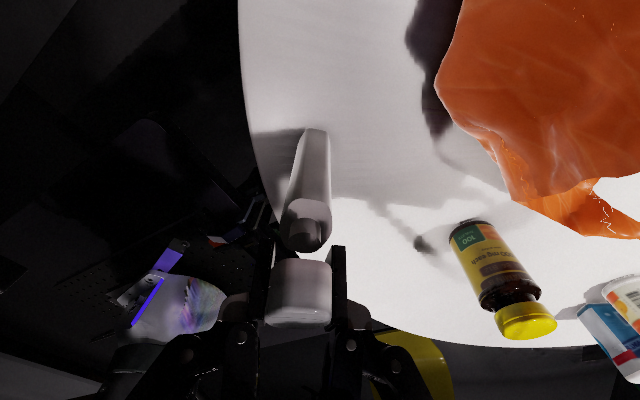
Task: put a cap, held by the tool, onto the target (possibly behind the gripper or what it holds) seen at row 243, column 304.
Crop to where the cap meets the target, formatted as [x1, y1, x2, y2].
[220, 200, 350, 330]
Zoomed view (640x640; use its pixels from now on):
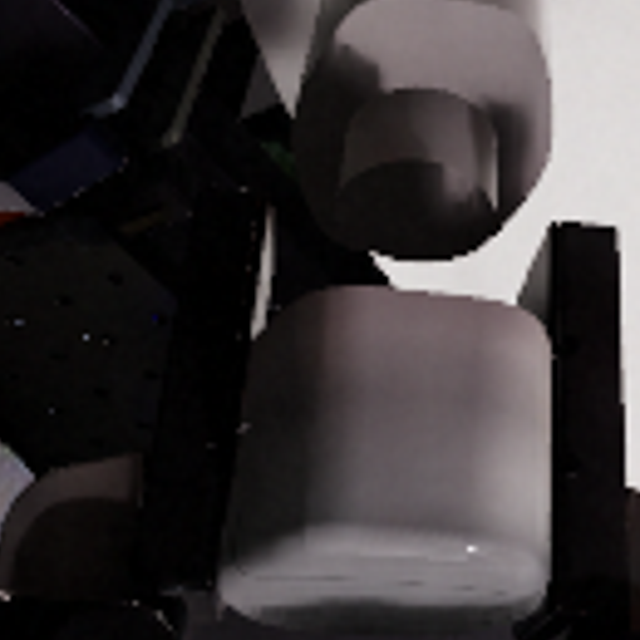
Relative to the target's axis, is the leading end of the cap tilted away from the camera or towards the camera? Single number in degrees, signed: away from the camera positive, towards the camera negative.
-15
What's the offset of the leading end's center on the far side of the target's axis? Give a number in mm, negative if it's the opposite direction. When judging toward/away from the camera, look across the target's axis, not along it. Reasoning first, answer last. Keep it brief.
Leading end at (397, 371), target at (415, 215)
Gap along the axis ≈ 19.0 mm
Pushed straight on, it lands at (410, 225)
Its miss has a component of 10.6 px away from the camera
Scale that way ≈ 5.79 px/mm
Offset = 10.6 / 5.79 = 1.8 mm
Final answer: +1.8
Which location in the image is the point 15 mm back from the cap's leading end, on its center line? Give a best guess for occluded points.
(385, 529)
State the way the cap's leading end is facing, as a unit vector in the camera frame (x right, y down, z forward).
[0.03, -0.81, 0.58]
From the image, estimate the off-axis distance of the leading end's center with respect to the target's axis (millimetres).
1.9
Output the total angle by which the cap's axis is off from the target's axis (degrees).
15
